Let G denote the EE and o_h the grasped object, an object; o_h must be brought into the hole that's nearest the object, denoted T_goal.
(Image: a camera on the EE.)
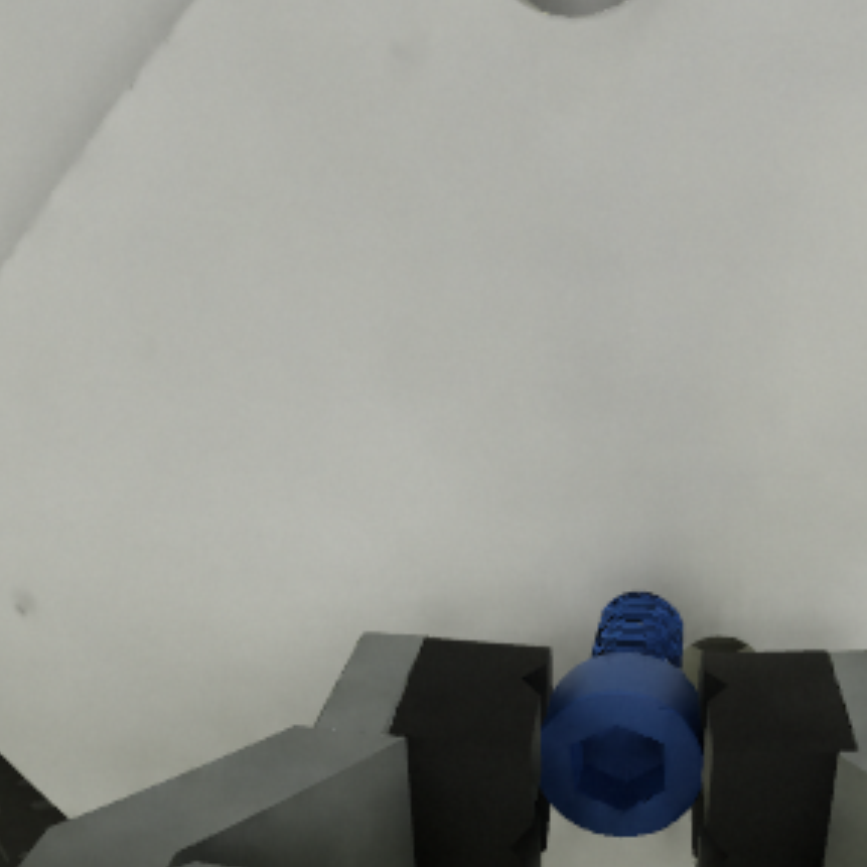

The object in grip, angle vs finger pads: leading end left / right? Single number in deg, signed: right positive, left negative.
3
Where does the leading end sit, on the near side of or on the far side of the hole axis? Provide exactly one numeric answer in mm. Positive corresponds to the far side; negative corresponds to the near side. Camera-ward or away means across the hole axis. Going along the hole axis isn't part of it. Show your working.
Leading end at (641, 628), hole at (719, 677)
Gap along the axis ≈ 1.5 mm
Pushed straight in, it lands at (642, 621)
Its miss has a component of 49.4 px to the near side
Scale that way ≈ 8.91 px/mm
Offset = 49.4 / 8.91 = 5.5 mm
Final answer: -5.5
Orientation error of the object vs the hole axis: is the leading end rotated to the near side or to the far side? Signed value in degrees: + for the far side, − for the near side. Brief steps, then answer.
If it were straight, the object would be seen about 27° from end-on
It's seen about 22° from end-on
Its tail end leans 27 - 22 = 5° to the near side, so its leading end points to the far side
Final answer: 5
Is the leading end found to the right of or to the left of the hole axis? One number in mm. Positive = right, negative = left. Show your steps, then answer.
Leading end at (641, 628), hole at (719, 677)
Gap along the axis ≈ 1.5 mm
Pushed straight in, it lands at (642, 621)
Its miss has a component of 81.2 px left
Scale that way ≈ 10.25 px/mm
Offset = 81.2 / 10.25 = 7.9 mm
Final answer: -7.9
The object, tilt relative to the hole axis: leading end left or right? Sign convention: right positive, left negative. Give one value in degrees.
0
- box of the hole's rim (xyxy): [673, 637, 764, 715]
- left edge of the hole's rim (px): (673, 674)
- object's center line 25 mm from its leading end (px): (622, 749)
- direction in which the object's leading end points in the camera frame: [0.06, -0.04, 1.00]
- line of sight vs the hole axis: 29°
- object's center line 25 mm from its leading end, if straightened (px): (618, 769)
